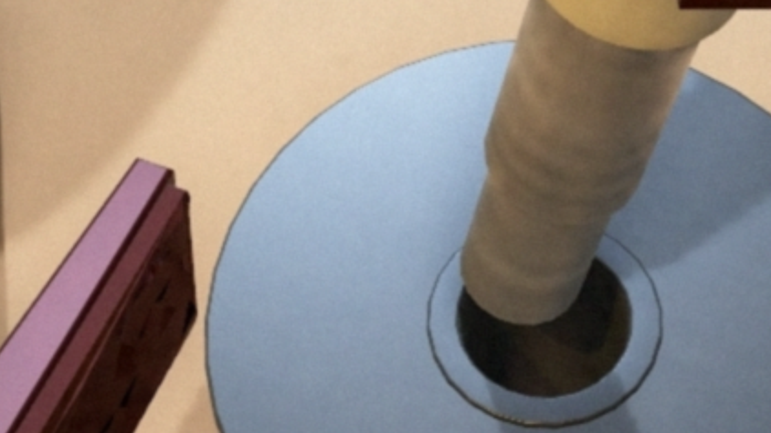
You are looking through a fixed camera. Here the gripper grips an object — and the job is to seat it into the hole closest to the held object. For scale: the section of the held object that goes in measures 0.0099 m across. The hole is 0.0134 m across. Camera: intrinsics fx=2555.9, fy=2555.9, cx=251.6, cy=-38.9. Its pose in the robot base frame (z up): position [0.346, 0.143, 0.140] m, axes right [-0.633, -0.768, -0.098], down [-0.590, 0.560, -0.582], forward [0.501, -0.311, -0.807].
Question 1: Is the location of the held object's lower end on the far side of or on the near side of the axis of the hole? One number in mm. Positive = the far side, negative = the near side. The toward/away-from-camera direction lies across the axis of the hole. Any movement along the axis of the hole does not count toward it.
3.1

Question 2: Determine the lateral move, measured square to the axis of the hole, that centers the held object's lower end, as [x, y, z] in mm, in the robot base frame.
[-3.6, 0.6, 0.0]

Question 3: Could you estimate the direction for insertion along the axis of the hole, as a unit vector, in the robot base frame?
[0.00, 0.00, -1.00]

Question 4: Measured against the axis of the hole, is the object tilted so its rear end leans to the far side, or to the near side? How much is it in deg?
0 degrees

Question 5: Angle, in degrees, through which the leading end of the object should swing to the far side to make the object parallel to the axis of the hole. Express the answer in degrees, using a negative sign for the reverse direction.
0

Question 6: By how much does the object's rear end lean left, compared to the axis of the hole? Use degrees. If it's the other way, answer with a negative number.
-11

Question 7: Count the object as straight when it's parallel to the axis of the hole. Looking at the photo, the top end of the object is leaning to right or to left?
right
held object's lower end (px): [518, 274]
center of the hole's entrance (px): [544, 318]
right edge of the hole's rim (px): [630, 318]
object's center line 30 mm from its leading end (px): [592, 76]
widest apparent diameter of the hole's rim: 172 px
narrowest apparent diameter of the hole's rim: 150 px
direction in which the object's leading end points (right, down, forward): [-0.09, 0.57, 0.82]
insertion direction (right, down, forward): [0.10, 0.58, 0.81]
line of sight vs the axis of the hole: 28 degrees
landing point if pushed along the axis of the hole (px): [518, 284]
